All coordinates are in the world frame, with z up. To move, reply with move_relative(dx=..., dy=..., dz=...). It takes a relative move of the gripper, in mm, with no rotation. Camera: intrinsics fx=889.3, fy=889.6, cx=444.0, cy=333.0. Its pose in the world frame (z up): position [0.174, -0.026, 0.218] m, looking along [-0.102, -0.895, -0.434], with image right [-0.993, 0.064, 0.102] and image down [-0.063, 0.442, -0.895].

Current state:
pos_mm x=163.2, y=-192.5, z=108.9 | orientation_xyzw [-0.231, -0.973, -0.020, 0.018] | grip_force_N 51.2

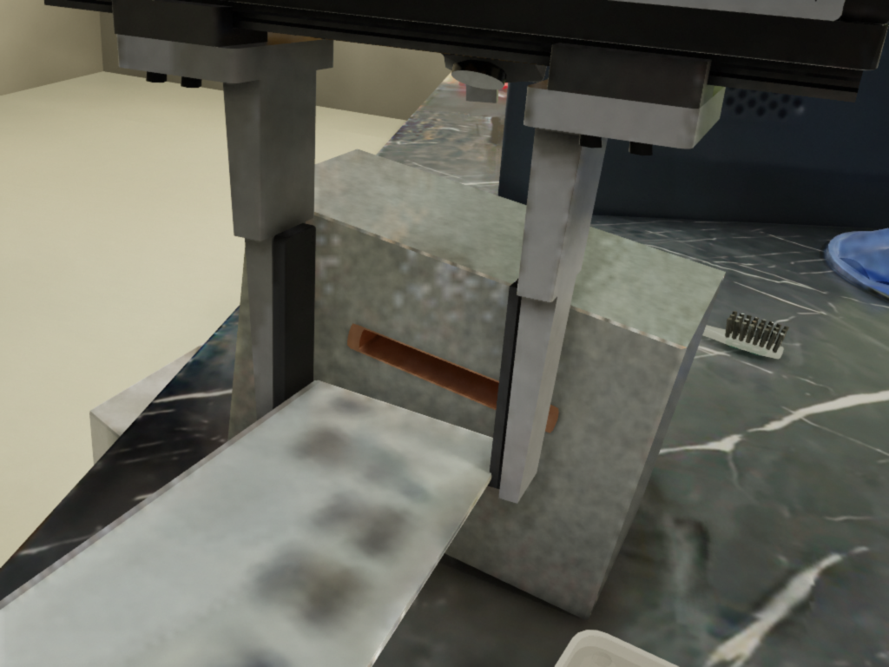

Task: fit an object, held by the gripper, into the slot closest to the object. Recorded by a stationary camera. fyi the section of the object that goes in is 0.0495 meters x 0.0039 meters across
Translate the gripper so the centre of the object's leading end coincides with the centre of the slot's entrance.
move_relative(dx=-11.2, dy=-26.1, dz=-3.3)
